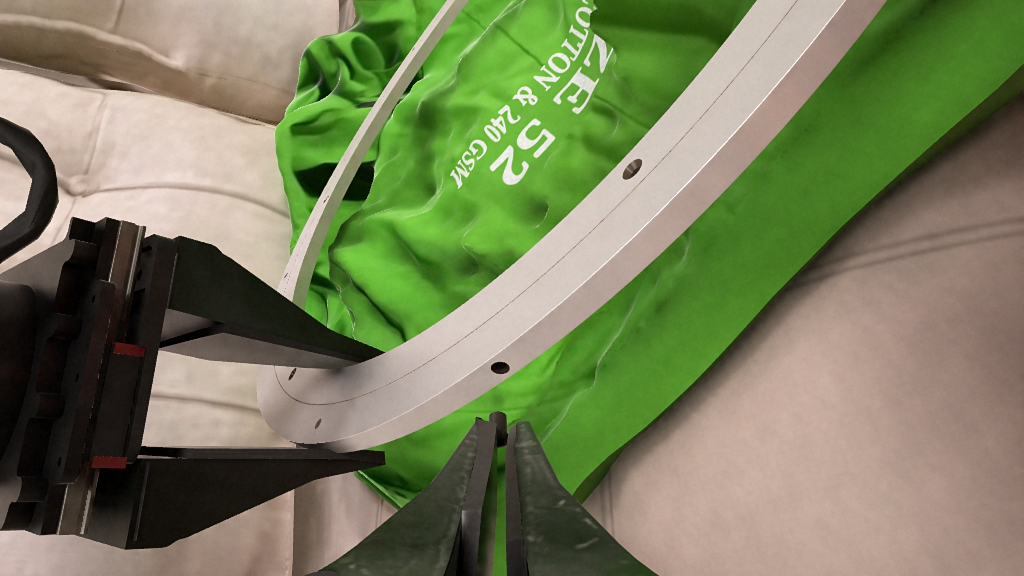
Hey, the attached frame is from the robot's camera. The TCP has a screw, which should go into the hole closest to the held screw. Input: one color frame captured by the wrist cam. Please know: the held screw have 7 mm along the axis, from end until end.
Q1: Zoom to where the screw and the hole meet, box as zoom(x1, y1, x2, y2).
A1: zoom(450, 350, 570, 470)
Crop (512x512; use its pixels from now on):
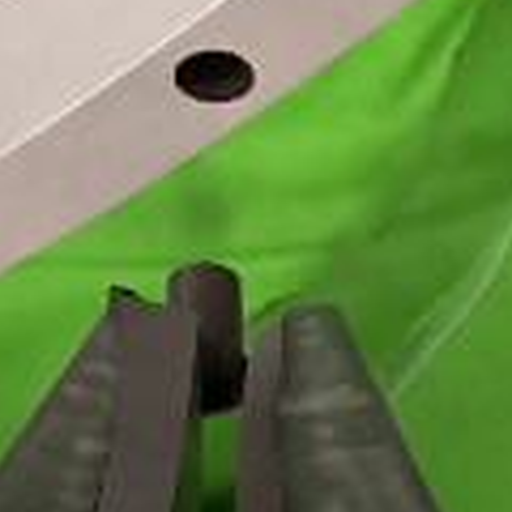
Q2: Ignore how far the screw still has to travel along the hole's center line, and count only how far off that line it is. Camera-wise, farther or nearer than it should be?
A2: Farther
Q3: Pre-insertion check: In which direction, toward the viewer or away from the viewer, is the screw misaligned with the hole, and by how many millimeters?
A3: Away from the viewer, 6.6 mm
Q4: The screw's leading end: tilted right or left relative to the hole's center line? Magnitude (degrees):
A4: Left, 3.5°
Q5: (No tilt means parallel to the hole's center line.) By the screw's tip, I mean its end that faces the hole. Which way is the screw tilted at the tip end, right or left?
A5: Left
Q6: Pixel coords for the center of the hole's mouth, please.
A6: (214, 76)
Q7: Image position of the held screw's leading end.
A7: (203, 285)
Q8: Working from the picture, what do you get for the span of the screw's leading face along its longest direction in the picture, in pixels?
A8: 77 px
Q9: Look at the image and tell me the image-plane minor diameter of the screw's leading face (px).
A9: 47 px
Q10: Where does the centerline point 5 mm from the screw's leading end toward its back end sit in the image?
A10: (205, 362)
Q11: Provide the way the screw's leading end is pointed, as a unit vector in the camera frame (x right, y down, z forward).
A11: [-0.04, -0.66, 0.75]
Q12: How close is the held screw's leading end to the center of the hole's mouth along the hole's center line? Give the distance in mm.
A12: 9.1 mm
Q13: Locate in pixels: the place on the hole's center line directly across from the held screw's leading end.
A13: (208, 209)
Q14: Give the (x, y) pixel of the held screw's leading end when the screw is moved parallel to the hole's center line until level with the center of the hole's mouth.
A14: (209, 153)
